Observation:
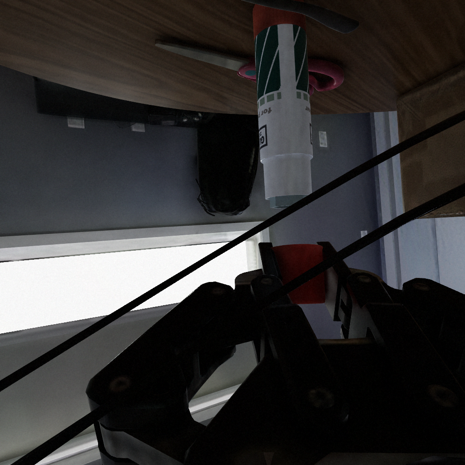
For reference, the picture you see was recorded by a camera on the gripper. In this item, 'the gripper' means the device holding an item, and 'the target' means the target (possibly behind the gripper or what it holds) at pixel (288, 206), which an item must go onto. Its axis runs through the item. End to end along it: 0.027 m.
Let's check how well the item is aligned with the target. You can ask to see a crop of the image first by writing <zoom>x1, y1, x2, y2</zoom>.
<zoom>210, 160, 390, 340</zoom>
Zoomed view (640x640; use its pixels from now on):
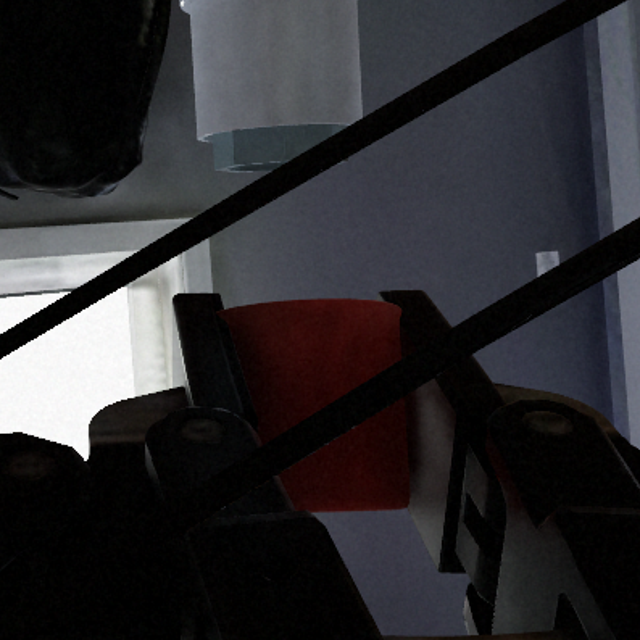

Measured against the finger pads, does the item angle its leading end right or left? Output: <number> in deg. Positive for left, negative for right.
0

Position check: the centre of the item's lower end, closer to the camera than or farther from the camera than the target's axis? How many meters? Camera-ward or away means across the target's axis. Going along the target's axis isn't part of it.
Unclear from this view: probably between 0.0080 m closer and 0.0050 m farther. A closer look or another angle would help.

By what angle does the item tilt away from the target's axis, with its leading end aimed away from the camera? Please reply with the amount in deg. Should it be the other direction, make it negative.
11

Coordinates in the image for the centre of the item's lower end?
(303, 314)

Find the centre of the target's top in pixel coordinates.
(280, 166)

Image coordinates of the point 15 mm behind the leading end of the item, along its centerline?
(309, 423)

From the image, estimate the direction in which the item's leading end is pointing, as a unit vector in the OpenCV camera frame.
[-0.02, -0.98, 0.20]

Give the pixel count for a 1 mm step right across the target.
7.1

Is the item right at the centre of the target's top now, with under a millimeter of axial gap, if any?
no

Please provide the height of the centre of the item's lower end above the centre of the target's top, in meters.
0.0210

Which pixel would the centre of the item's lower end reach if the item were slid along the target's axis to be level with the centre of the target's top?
(295, 161)
